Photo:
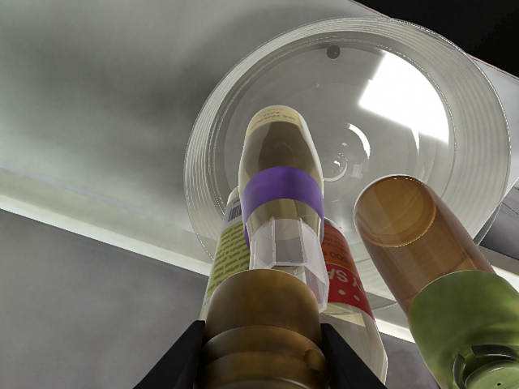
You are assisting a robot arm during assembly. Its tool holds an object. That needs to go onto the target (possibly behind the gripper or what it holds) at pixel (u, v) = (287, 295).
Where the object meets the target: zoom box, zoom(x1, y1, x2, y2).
zoom(150, 159, 380, 389)
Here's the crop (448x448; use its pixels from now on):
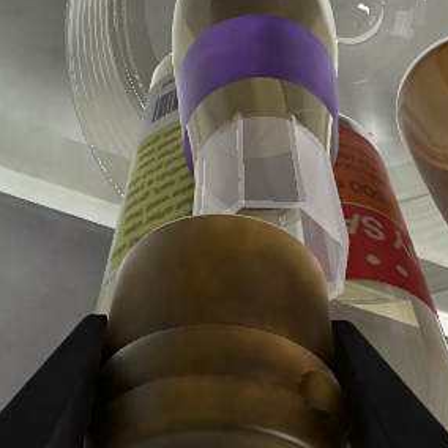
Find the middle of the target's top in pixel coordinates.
(268, 265)
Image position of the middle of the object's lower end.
(221, 289)
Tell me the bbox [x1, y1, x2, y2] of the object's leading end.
[117, 210, 326, 356]
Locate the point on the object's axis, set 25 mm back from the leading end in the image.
(216, 438)
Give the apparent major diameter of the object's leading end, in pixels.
209 px
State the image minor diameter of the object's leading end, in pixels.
145 px
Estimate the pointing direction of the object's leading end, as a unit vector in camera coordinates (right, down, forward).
[0.03, -0.52, 0.85]
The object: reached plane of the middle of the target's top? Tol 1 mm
no
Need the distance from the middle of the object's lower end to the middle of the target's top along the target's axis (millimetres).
6.7 mm
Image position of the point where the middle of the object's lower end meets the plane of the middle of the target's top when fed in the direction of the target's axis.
(221, 261)
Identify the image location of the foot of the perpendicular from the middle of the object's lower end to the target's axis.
(270, 293)
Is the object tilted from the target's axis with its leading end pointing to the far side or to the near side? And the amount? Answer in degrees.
near side, 6°
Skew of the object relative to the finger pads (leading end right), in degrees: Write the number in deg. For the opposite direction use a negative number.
1
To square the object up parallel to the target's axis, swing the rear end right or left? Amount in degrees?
right, 1°
